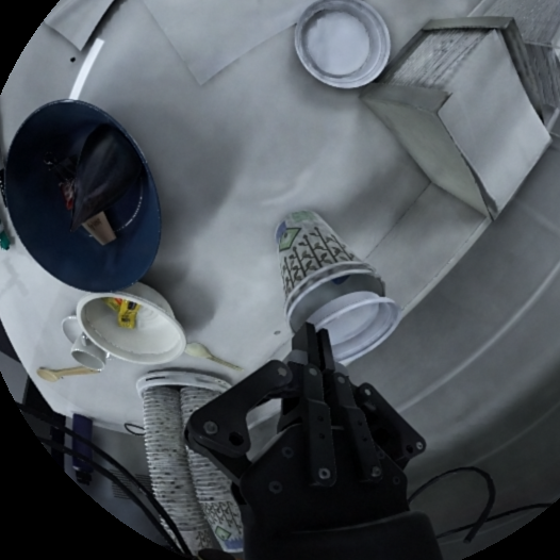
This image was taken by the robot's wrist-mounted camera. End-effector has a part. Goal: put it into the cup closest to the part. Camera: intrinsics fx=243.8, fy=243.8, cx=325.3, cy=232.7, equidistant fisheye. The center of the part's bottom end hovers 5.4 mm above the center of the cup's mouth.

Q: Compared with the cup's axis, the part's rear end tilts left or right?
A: Right
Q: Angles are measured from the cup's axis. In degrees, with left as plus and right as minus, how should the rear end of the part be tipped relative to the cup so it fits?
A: +2°
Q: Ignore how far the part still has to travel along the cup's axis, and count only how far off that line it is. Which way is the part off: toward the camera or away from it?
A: Away from the camera, 7 mm.
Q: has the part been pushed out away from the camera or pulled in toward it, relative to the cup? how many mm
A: pushed out away from the camera, 7 mm
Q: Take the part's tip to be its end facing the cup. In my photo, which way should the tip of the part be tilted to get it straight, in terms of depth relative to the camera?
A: Away from the camera
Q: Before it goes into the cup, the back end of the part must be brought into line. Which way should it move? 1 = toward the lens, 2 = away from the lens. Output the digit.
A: 1
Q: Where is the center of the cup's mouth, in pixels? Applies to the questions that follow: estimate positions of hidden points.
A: [339, 311]
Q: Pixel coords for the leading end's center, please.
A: [342, 321]
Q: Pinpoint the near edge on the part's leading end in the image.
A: [331, 300]
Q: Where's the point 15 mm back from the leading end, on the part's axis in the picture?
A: [350, 335]
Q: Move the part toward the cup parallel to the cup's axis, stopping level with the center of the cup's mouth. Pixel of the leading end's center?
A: [339, 316]
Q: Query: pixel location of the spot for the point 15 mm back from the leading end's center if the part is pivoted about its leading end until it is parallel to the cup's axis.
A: [349, 335]
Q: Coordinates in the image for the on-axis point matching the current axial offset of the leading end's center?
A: [341, 316]
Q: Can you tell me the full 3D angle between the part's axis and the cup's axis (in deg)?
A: 3
